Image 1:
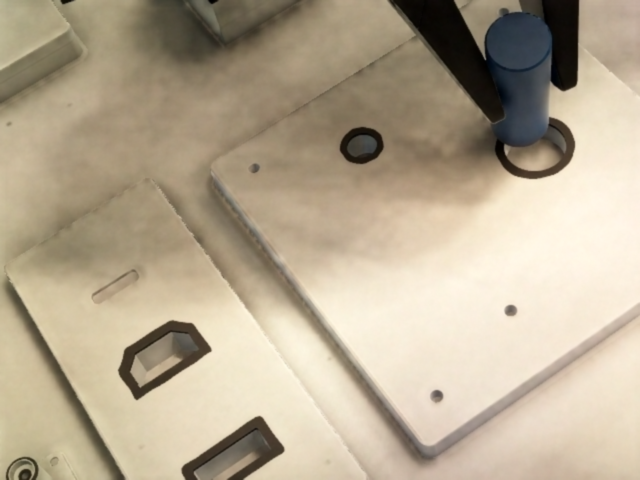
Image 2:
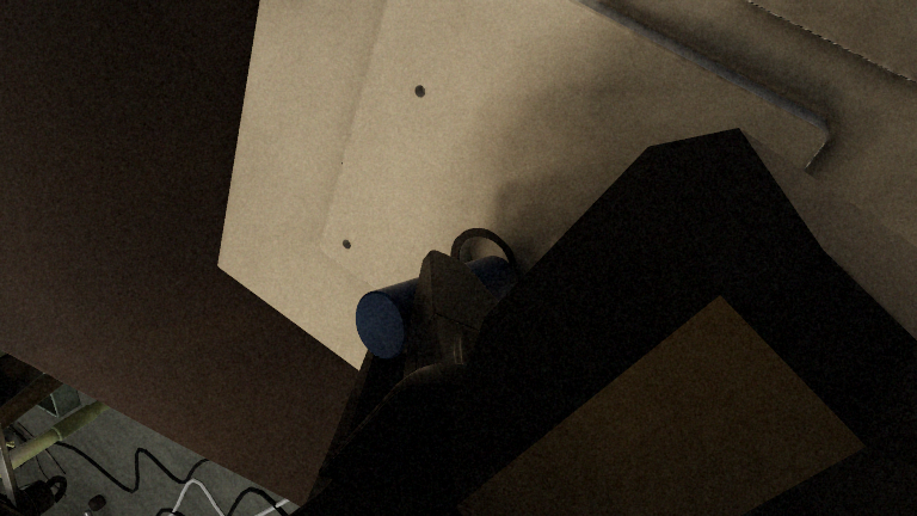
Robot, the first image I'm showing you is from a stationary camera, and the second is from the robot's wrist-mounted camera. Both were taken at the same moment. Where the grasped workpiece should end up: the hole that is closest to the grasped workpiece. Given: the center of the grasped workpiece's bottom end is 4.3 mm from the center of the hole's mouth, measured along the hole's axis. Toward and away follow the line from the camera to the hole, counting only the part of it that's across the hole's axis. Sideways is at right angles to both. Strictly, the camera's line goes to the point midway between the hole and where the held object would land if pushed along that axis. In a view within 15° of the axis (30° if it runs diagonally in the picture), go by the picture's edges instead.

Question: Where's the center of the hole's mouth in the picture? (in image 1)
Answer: (535, 145)

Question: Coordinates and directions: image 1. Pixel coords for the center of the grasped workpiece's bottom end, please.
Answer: (519, 121)

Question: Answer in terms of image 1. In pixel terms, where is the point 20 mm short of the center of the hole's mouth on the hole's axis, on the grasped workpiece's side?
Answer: (533, 101)

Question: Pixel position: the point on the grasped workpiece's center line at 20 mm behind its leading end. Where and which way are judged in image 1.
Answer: (518, 91)

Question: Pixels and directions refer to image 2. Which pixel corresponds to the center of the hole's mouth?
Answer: (483, 263)

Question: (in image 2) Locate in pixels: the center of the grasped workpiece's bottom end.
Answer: (495, 282)

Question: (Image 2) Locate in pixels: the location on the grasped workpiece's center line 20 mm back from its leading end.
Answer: (454, 297)

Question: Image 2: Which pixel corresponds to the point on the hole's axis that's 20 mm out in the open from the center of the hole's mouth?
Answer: (449, 293)

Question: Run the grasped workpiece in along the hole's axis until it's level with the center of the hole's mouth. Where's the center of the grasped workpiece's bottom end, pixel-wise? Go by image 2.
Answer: (502, 276)

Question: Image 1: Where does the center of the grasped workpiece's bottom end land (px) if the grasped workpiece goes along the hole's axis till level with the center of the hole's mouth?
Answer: (519, 130)

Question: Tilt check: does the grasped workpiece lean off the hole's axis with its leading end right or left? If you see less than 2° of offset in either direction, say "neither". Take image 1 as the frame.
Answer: neither

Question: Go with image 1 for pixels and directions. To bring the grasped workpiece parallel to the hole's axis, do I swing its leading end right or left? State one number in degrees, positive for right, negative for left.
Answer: 1

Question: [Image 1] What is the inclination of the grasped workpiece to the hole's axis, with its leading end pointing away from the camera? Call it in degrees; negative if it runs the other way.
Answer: 14

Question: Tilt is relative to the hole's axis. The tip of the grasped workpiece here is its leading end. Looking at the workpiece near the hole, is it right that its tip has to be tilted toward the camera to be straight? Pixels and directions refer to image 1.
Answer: Yes

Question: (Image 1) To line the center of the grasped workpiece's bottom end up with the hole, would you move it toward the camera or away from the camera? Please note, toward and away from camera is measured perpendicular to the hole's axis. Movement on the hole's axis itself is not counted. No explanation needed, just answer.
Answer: Toward

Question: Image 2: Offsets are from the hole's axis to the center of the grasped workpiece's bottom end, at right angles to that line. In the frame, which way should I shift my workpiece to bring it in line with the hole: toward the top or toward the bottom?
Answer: top

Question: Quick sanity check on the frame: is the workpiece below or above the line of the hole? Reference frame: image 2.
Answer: Below
